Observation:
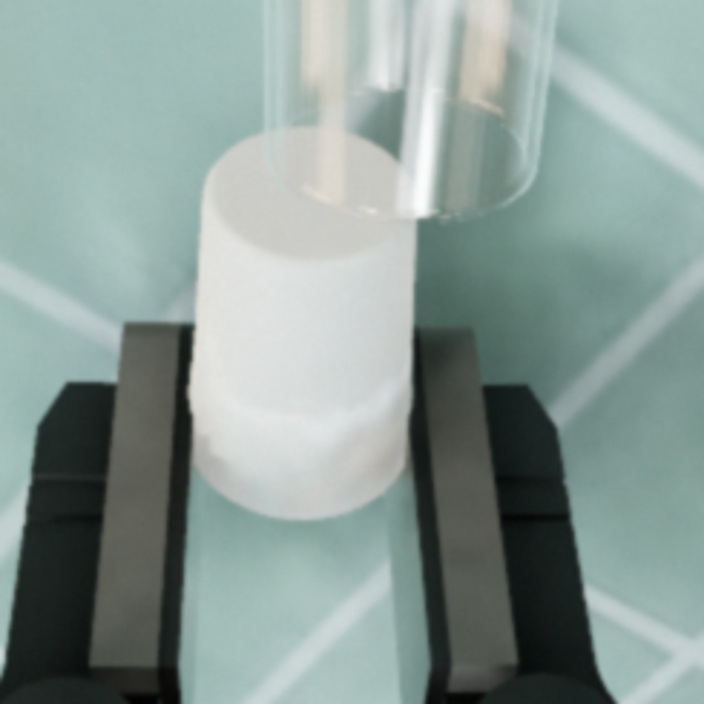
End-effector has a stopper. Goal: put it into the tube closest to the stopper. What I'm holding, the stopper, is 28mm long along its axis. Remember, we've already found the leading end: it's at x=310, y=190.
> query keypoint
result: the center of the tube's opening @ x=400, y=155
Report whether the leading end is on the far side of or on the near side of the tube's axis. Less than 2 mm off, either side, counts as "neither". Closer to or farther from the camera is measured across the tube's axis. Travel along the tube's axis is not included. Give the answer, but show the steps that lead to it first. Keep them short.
Leading end at x=310, y=190, tube at x=400, y=155
Gap along the axis ≈ 3.1 mm
Pushed straight in, it lands at x=311, y=153
Its miss has a component of 1.4 px to the near side
Scale that way ≈ 6.73 px/mm
Offset = 1.4 / 6.73 = 0.2 mm
=> neither

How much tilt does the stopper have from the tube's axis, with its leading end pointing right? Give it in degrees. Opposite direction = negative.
2

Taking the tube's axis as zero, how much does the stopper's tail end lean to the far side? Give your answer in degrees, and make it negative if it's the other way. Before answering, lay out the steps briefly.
Leading end at x=310, y=190
20 mm back along its center line: x=301, y=371
If it were straight, that would be at x=306, y=403
The difference has a component of 28.4 px to the far side
At about 7.33 px/mm, that's 28.4 / 7.33 = 3.9 mm
Its tail end leans asin(3.9 / 20) = 11° that way, so its leading end points to the near side
=> 11
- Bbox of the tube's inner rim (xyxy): [276, 97, 525, 220]
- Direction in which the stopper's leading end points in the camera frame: [0.05, -0.64, -0.77]
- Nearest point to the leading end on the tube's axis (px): x=398, y=192
